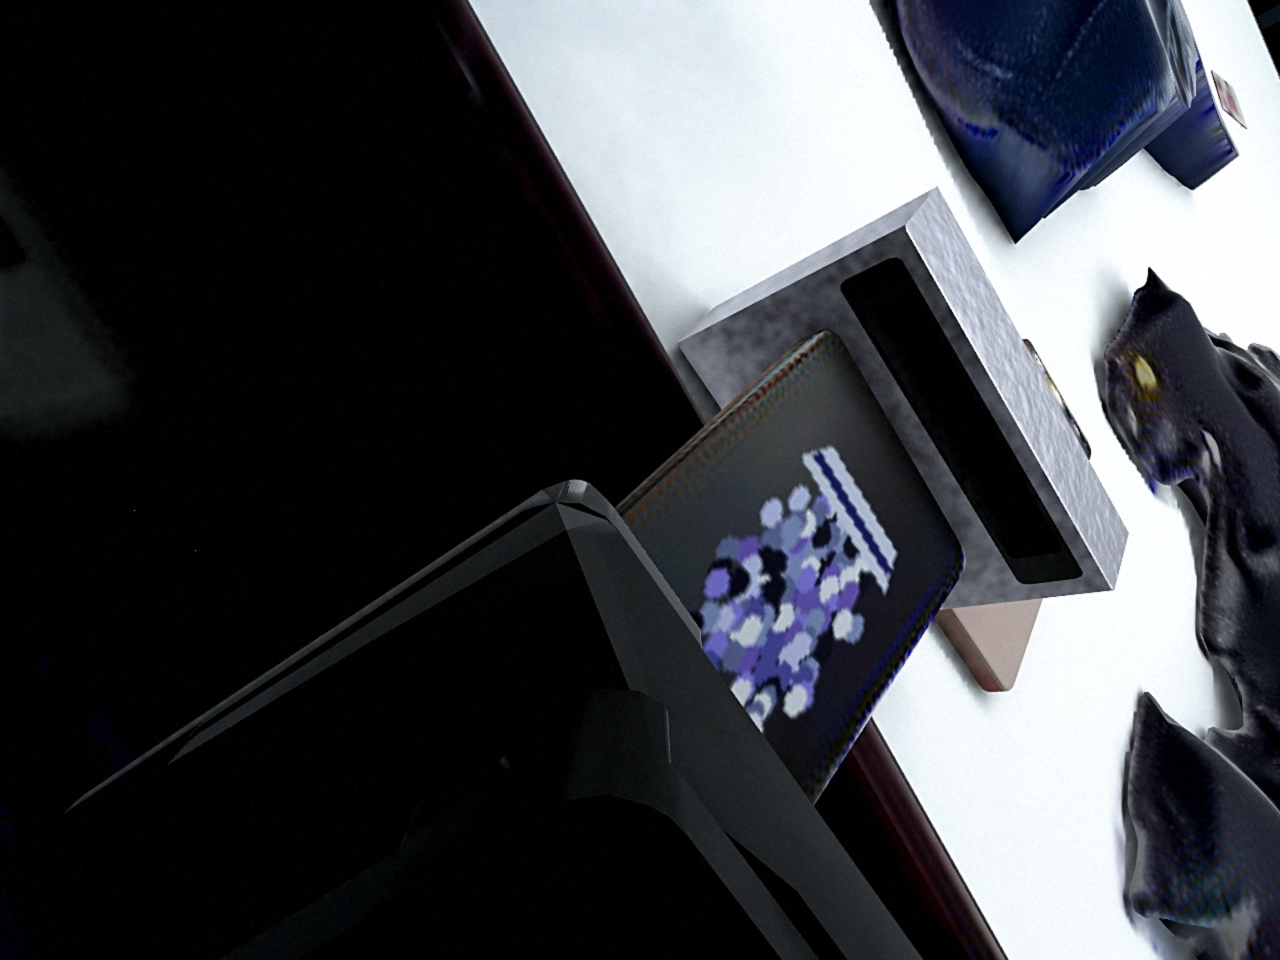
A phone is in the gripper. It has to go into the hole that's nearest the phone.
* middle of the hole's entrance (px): (964, 434)
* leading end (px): (892, 448)
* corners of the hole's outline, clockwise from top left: (860, 312), (911, 289), (1064, 551), (1010, 559)
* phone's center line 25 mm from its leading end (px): (847, 502)
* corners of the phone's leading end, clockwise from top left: (811, 337), (837, 326), (969, 554), (941, 557)
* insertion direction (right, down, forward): [0.53, -0.59, 0.62]
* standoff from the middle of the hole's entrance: 7 mm
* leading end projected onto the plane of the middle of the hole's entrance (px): (900, 433)
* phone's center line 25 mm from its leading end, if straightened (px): (857, 505)

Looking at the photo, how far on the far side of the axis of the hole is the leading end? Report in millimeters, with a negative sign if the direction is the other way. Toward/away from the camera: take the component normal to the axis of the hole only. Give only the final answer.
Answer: +9

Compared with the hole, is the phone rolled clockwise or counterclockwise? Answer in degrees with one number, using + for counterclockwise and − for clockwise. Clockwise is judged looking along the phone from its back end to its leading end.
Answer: +0.6

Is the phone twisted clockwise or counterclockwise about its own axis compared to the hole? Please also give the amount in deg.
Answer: counterclockwise, 0.6 deg

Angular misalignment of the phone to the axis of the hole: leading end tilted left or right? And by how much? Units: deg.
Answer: right, 6.1 deg

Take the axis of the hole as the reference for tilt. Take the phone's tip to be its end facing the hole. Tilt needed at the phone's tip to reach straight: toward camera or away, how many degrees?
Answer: Away, 2.1°
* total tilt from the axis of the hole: 6.4 deg
